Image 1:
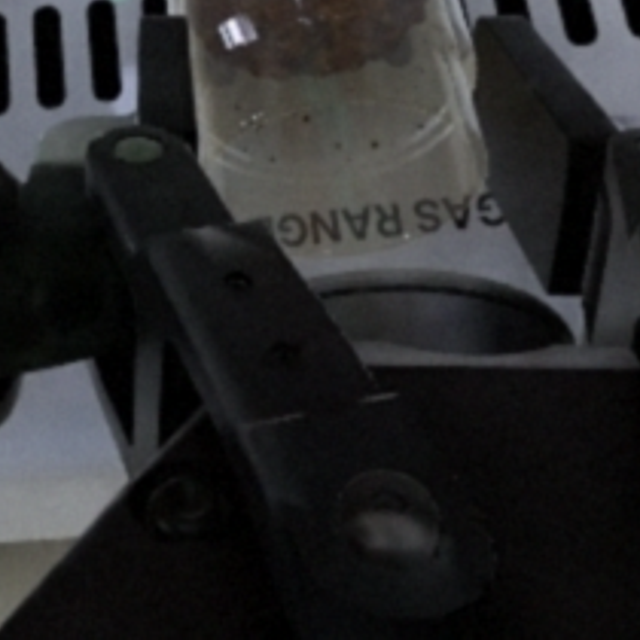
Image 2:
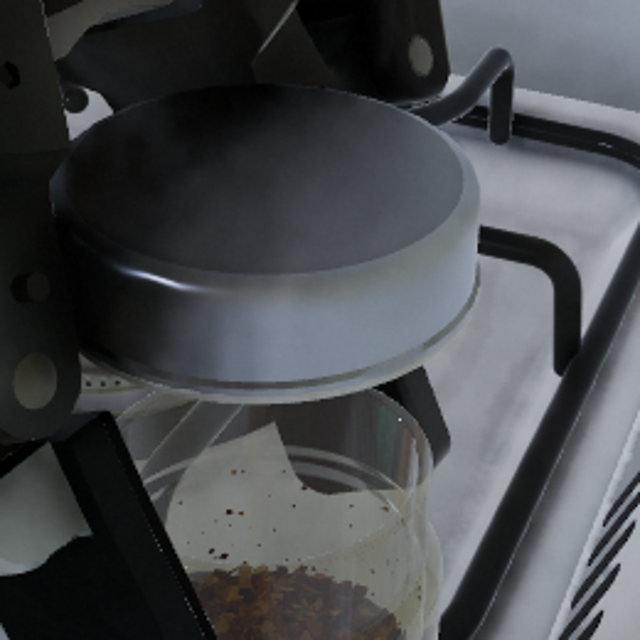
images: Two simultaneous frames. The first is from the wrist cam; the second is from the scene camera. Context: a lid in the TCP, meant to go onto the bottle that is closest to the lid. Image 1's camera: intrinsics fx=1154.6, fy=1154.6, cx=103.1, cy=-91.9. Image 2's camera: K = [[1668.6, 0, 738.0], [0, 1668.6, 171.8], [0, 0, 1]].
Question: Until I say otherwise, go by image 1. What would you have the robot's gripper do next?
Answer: It's lined up and straight, so guide it straight on.
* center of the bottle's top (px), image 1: (339, 184)
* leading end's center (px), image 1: (371, 365)
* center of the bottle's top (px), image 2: (265, 460)
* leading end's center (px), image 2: (269, 280)
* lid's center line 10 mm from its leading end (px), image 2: (270, 202)
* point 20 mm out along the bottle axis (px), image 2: (267, 317)
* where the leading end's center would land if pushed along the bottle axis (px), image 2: (266, 460)
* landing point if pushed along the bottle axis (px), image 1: (340, 185)

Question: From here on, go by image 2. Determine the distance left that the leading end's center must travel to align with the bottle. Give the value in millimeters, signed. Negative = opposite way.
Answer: 0.1
